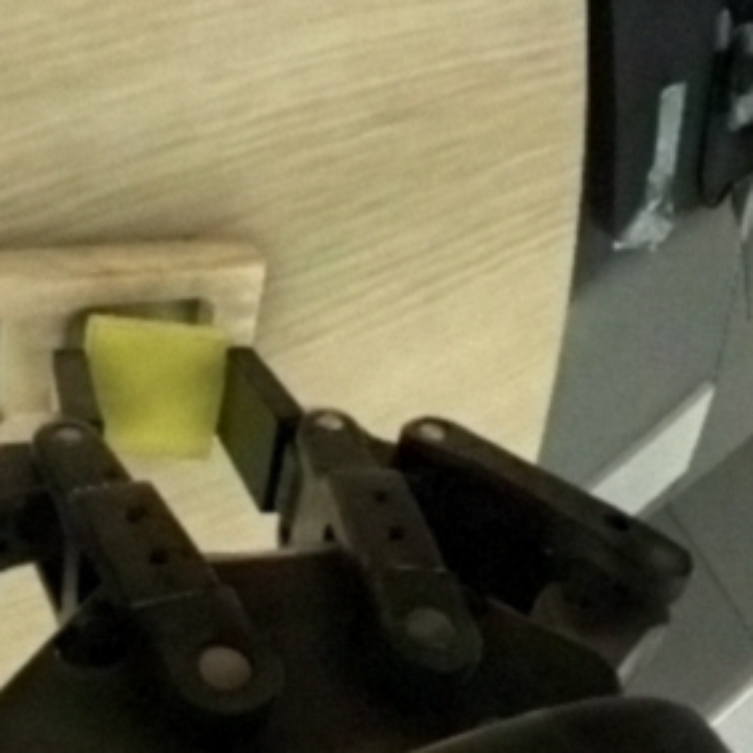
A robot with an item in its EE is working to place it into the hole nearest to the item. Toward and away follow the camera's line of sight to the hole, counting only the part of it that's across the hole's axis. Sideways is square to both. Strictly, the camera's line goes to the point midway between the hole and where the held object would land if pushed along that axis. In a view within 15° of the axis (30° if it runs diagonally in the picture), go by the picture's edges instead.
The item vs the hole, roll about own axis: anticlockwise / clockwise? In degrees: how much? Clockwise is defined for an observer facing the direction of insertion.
clockwise, 8.5°
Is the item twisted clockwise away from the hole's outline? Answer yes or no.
Yes
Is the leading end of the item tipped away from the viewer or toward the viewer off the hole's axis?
away
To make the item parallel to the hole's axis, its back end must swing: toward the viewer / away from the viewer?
away
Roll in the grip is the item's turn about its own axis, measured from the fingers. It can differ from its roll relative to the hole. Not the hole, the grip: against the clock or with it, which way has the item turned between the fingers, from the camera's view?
with
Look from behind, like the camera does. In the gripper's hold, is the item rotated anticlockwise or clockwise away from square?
It's rotated clockwise by 7.1 degrees.
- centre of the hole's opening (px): (140, 366)
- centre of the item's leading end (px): (145, 381)
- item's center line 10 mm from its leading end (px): (154, 395)
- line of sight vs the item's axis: 22.0°
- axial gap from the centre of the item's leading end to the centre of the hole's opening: 8.6 mm
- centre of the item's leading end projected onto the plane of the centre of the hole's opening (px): (135, 361)
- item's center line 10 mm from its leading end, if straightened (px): (158, 406)
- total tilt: 17.5°
